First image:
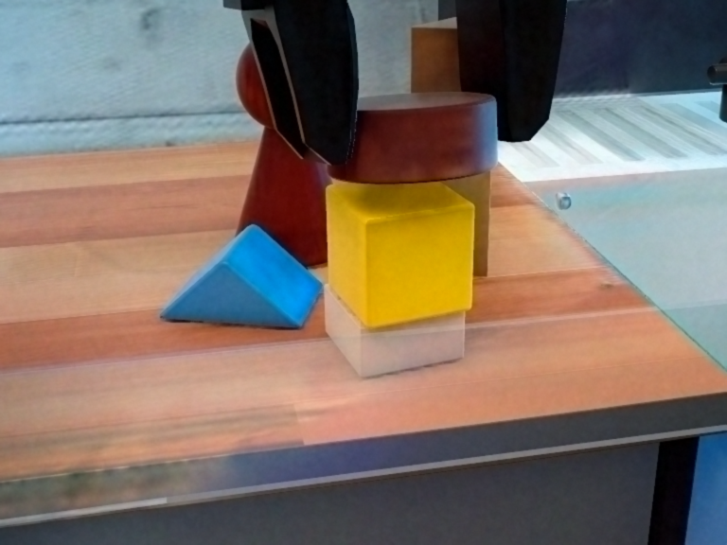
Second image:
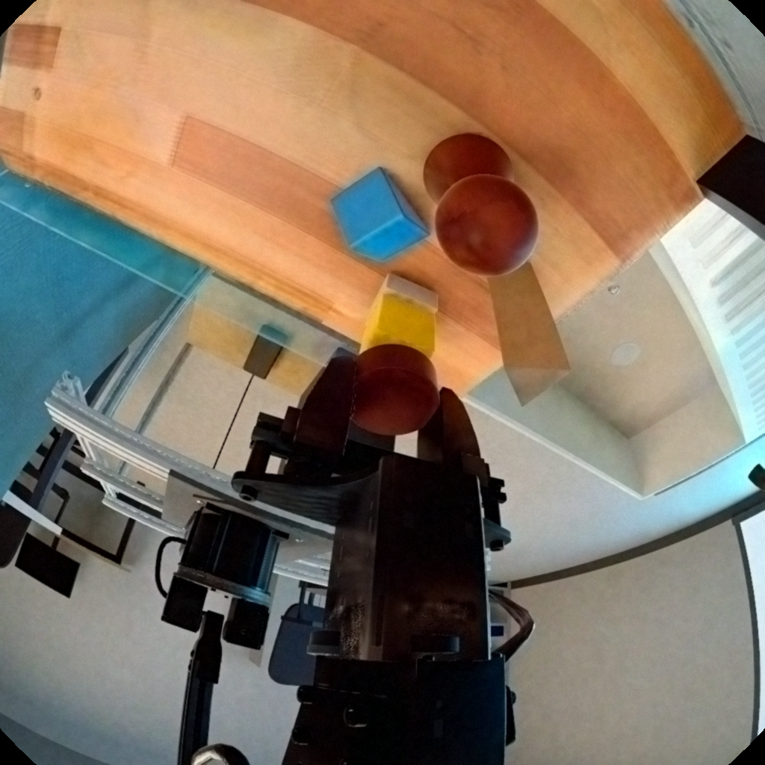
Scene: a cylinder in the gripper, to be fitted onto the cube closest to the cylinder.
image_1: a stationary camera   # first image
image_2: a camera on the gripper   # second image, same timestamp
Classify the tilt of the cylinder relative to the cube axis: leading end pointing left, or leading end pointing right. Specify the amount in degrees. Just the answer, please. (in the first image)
right, 3.1°
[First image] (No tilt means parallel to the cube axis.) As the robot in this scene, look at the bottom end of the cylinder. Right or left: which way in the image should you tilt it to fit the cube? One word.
left
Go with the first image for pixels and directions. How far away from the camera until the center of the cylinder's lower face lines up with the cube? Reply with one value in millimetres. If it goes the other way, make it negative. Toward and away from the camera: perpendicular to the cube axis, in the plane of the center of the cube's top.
+3
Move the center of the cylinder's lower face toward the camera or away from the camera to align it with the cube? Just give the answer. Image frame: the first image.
away
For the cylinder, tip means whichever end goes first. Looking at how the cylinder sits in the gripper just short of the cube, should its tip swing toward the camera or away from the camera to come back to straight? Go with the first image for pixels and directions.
Its tip should swing 8.6° away from the camera.
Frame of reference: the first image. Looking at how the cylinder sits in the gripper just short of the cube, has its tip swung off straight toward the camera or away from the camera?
Its tip has swung 8.6° toward the camera.
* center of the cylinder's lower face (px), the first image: (412,170)
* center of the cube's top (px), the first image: (398,193)
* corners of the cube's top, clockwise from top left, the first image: (323,184), (426,170), (477,203), (365,220)
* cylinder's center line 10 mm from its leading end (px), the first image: (409,128)
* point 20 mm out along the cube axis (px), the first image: (397,113)
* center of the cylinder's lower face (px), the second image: (392,379)
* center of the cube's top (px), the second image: (394,361)
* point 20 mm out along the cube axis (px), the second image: (389,395)
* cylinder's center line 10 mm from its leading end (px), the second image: (391,394)
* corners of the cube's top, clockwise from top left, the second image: (376,329), (436,352), (408,388), (355,369)
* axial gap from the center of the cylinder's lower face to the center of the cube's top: 7 mm
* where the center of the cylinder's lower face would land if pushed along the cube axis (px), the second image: (393,368)
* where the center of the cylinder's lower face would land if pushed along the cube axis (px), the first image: (411,198)
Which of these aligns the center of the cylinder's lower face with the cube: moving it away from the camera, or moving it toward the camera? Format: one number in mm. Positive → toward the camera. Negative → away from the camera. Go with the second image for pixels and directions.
+5
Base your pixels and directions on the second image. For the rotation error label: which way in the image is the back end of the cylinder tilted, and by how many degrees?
Right, 3.5°
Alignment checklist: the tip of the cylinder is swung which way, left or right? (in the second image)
left
